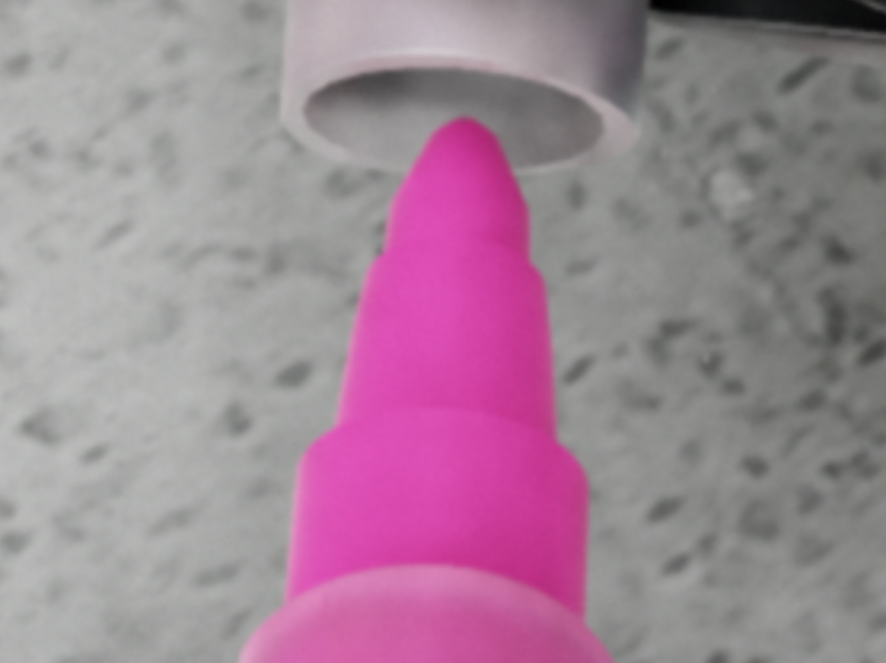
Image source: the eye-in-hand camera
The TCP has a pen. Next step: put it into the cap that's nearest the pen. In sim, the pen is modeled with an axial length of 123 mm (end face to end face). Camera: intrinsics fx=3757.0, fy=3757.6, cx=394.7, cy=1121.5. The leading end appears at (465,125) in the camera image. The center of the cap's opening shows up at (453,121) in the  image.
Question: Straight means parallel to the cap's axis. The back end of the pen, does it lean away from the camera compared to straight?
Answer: No
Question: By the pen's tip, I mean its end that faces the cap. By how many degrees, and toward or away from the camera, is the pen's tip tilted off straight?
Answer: 17 degrees, away from the camera.
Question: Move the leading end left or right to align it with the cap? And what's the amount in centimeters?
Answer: 0.05 cm left
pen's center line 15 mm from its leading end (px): (445,439)
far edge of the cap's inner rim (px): (451,170)
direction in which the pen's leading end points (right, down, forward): [0.06, -0.93, 0.37]
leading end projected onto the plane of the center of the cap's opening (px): (466,114)
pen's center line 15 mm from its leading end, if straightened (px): (443,483)
